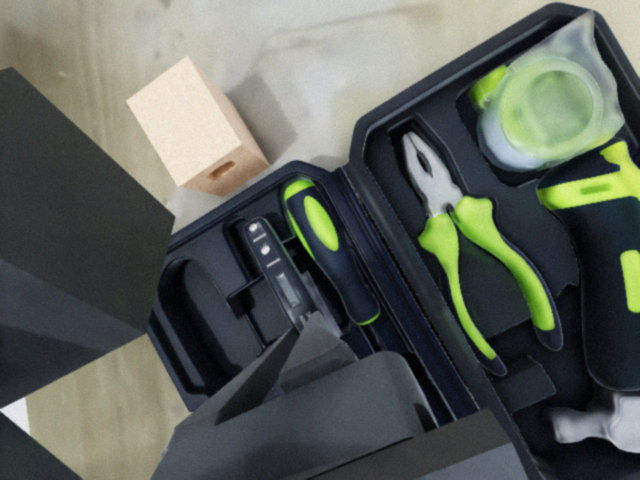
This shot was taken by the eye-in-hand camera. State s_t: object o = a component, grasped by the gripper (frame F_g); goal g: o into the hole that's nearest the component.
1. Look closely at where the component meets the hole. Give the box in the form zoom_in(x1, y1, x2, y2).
zoom_in(130, 130, 330, 330)
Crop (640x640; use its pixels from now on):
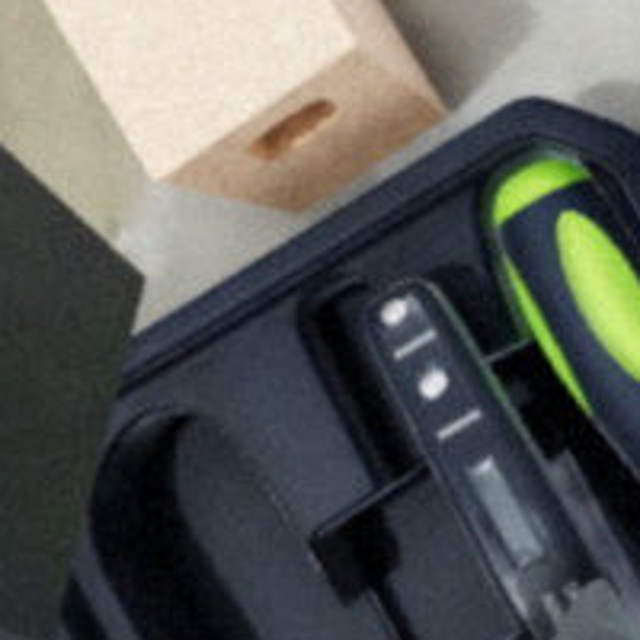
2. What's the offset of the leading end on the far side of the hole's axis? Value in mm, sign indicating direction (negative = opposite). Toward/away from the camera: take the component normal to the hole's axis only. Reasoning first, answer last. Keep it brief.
Leading end at (392, 291), hole at (294, 130)
Gap along the axis ≈ 32.9 mm
Pushed straight in, it lands at (298, 137)
Its miss has a component of 7.8 px to the far side
Scale that way ≈ 2.14 px/mm
Offset = 7.8 / 2.14 = 3.6 mm
=> 3.6
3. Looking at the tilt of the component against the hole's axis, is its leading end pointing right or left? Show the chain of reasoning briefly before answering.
Leading end at (392, 291)
50 mm back along its center line: (527, 534)
If it were straight, that would be at (536, 527)
The difference has a component of 11.2 px left
At about 5.74 px/mm, that's 11.2 / 5.74 = 2.0 mm
Its back end leans asin(2.0 / 50) = 2° that way, so its leading end points right
=> Right
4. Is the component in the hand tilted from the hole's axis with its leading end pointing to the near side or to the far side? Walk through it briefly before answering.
If it were straight, the component would be seen about 79° from end-on
It's seen about 71° from end-on
Its back end leans 79 - 71 = 8° to the near side, so its leading end points to the far side
=> Far side
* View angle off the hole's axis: 69°
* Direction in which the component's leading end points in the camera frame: [-0.50, -0.85, 0.16]
